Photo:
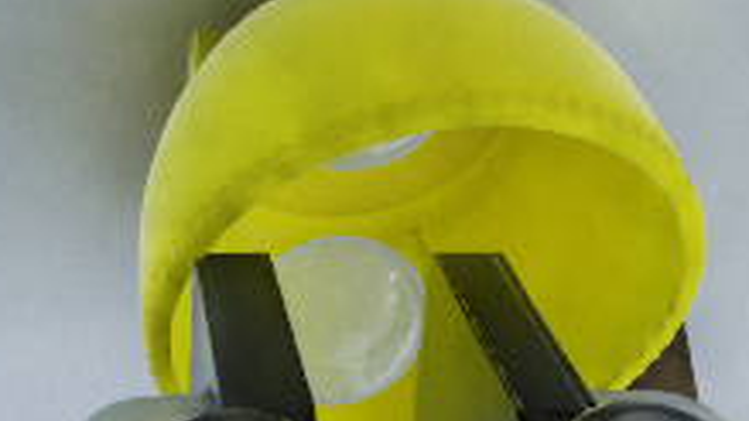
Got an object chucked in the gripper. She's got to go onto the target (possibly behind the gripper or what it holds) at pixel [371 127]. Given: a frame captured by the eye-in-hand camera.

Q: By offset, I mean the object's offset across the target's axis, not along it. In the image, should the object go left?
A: No
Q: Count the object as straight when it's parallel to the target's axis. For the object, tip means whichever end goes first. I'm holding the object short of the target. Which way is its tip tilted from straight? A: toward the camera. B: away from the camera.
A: B
